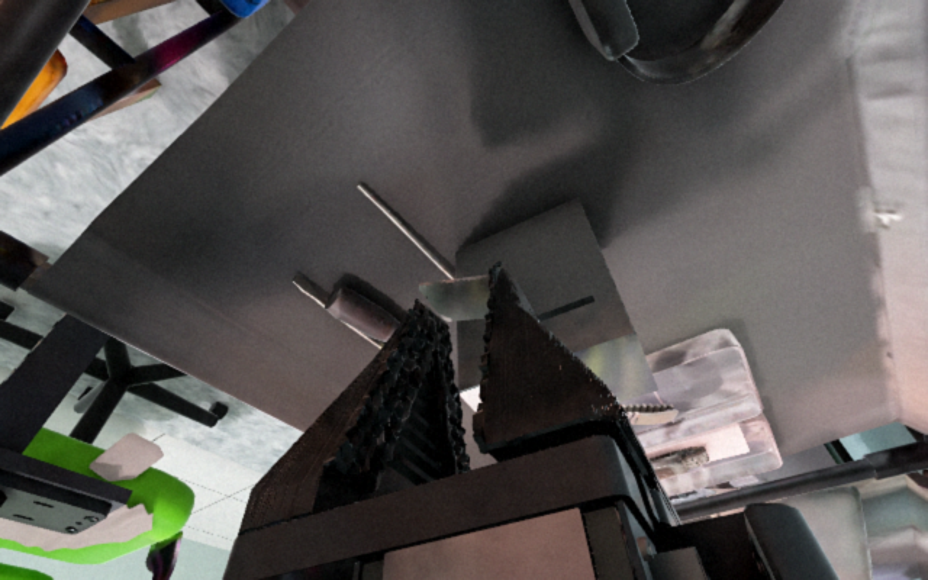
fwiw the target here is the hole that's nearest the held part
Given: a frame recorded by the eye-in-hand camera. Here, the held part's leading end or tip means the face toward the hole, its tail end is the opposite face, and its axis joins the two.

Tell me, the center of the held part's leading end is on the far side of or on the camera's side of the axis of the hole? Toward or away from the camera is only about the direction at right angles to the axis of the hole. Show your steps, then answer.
Leading end at (481, 317), hole at (552, 313)
Gap along the axis ≈ 19.1 mm
Pushed straight in, it lands at (504, 349)
Its miss has a component of 4.8 px towards the camera
Scale that way ≈ 1.98 px/mm
Offset = 4.8 / 1.98 = 2.4 mm
Final answer: camera's side

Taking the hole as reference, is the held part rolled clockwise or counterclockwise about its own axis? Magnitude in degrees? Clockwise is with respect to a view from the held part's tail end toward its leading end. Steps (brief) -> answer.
Across its leading end, its midline runs from (445, 320) to (520, 314)
Matched to the hole, that would run from (443, 332) to (521, 302)
So it's rolled about 20° clockwise
Final answer: clockwise, 20 degrees

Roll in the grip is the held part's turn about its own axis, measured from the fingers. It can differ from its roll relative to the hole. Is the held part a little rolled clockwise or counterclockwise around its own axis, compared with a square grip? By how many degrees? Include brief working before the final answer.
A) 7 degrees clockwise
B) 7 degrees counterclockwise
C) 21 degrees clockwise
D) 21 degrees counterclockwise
Across its leading end, its midline runs from (445, 320) to (520, 314)
Square in the fingers, that would run from (443, 332) to (521, 302)
So it's rolled about 21° clockwise
Final answer: C
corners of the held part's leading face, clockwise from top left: (446, 318), (521, 312), (520, 316), (445, 322)
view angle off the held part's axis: 48 degrees
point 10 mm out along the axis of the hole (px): (542, 296)
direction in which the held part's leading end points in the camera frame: [0.47, 0.64, 0.61]
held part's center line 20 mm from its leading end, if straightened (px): (452, 279)
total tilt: 1 degree
